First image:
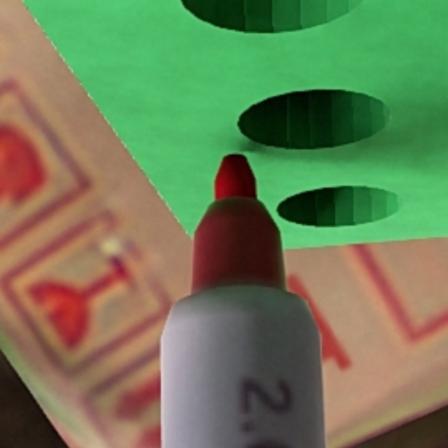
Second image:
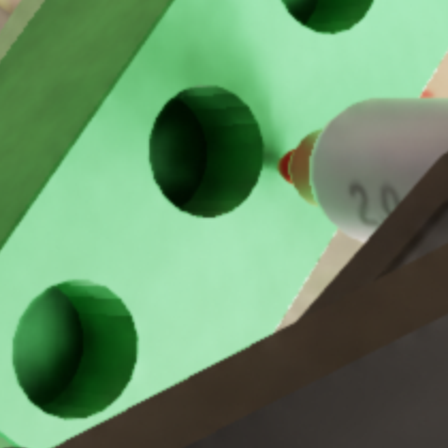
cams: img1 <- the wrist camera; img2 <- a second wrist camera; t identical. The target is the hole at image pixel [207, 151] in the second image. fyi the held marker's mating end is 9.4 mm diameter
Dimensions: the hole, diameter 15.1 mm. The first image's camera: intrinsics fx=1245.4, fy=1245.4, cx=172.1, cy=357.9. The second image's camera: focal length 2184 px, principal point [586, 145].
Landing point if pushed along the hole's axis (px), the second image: [280, 166]
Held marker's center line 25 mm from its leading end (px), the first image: [242, 386]
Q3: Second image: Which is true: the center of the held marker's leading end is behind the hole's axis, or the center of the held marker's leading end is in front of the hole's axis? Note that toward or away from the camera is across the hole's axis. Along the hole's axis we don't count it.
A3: Behind
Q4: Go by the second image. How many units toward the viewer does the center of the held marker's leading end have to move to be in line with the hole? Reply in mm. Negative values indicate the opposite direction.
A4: 9.8
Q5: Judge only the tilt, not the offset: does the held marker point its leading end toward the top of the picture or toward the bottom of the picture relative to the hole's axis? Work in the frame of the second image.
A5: Up
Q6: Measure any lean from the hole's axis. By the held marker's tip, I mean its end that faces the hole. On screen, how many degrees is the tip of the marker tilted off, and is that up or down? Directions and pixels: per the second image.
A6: 2°, up
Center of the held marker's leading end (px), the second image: [284, 166]
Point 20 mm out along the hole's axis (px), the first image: [321, 316]
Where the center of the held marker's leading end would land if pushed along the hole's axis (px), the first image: [234, 146]
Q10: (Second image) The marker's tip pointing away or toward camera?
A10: away
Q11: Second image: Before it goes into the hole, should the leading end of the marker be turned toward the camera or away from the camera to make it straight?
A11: toward
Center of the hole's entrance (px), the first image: [313, 121]
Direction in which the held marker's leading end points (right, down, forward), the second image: [-0.62, -0.02, 0.78]
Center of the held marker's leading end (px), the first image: [234, 154]
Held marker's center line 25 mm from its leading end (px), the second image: [403, 171]
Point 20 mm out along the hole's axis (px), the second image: [306, 147]
